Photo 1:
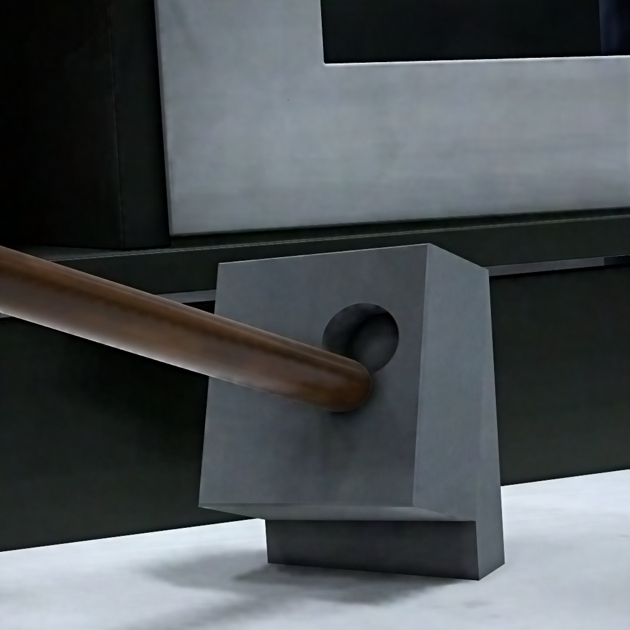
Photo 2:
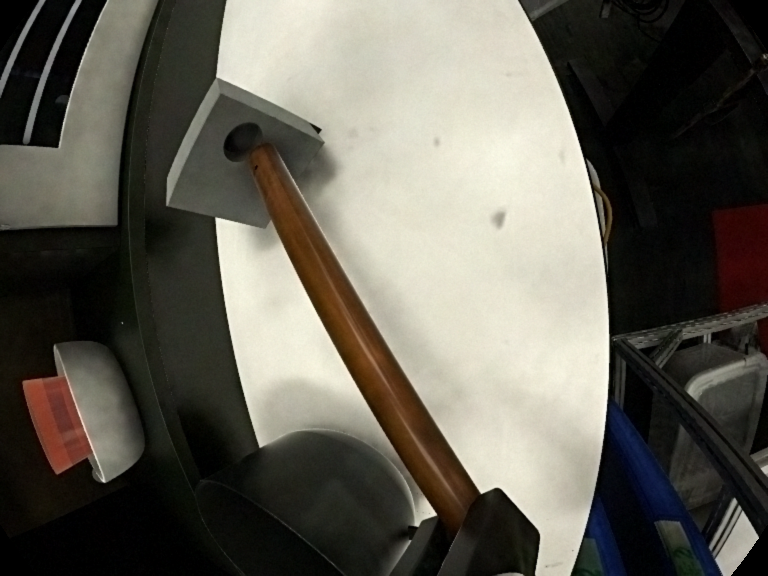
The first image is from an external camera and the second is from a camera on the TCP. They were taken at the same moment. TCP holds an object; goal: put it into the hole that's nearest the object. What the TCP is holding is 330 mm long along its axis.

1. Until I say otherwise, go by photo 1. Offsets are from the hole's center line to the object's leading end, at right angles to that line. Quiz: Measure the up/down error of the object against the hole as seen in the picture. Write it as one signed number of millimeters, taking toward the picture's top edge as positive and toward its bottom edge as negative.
-11.4 mm

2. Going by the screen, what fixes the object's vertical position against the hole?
Bring it higher
